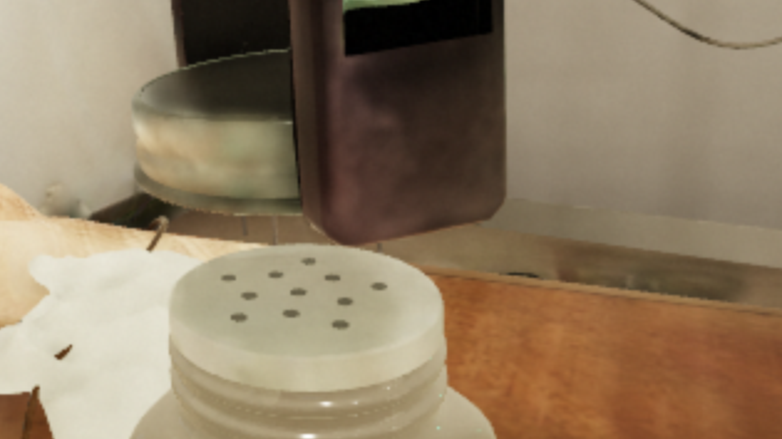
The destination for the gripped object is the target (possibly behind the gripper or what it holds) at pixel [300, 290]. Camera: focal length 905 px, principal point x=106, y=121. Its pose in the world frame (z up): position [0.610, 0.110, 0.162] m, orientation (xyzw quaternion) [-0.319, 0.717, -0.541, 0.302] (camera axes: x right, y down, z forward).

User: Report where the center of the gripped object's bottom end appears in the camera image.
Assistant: x=294, y=157

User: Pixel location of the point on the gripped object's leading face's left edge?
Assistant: x=135, y=168

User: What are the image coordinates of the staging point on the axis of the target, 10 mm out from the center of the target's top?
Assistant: x=298, y=226

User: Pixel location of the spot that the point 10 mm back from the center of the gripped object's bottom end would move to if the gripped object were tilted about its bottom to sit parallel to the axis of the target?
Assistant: x=291, y=86

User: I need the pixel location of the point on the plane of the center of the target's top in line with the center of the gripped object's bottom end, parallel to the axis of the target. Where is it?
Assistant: x=300, y=299

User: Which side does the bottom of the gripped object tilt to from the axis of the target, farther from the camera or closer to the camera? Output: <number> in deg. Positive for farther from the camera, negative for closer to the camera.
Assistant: +1

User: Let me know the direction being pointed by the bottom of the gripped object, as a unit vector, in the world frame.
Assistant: [-0.01, -0.04, -1.00]

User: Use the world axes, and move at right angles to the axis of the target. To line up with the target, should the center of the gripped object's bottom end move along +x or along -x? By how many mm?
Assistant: 2.0 mm +x

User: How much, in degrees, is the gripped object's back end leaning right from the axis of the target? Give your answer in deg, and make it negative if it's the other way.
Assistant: -2

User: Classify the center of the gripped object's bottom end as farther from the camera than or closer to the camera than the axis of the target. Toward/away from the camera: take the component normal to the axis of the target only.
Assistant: closer

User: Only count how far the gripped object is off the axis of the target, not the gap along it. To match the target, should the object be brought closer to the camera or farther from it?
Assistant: Farther
